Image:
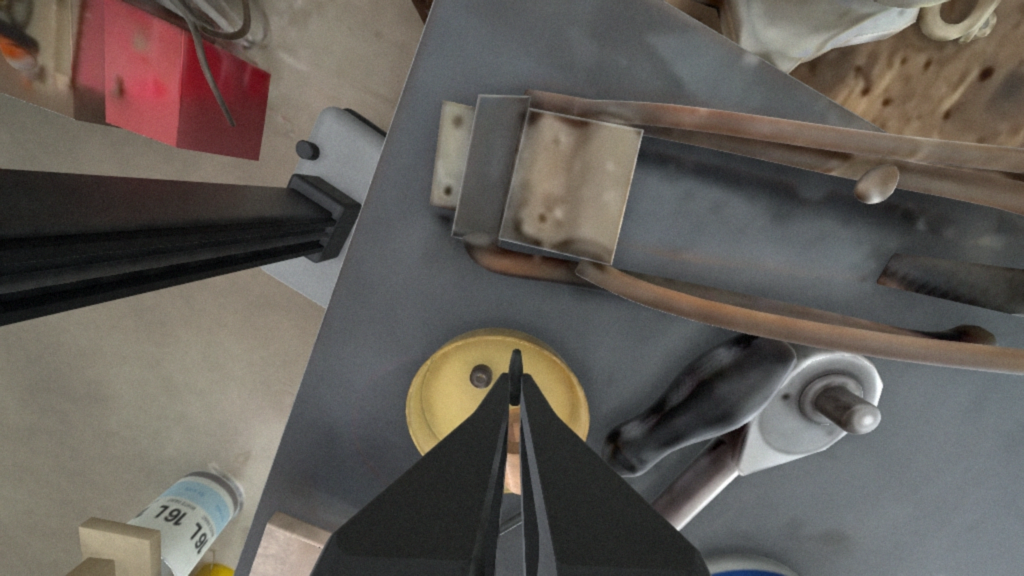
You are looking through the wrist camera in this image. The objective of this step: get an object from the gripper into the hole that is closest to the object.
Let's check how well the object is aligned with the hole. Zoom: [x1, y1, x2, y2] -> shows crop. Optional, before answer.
[440, 310, 580, 450]
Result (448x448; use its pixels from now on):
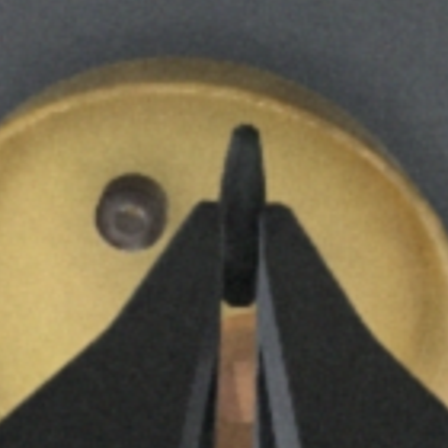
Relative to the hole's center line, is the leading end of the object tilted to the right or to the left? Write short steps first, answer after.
Leading end at (239, 293)
20 mm back along its center line: (243, 158)
If it were straight, that would be at (217, 162)
The difference has a component of 26.6 px to the right
At about 9.41 px/mm, that's 26.6 / 9.41 = 2.8 mm
Its tail end leans asin(2.8 / 20) = 8° that way, so its leading end points to the left
Final answer: left
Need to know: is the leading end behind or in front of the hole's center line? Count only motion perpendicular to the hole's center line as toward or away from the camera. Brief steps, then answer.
Leading end at (239, 293), hole at (245, 390)
Gap along the axis ≈ 13.1 mm
Pushed straight in, it lands at (251, 368)
Its miss has a component of 20.6 px away from the viewer
Scale that way ≈ 7.22 px/mm
Offset = 20.6 / 7.22 = 2.9 mm
Final answer: behind
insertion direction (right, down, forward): [0.12, 0.87, 0.48]
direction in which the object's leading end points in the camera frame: [-0.02, 0.89, 0.46]
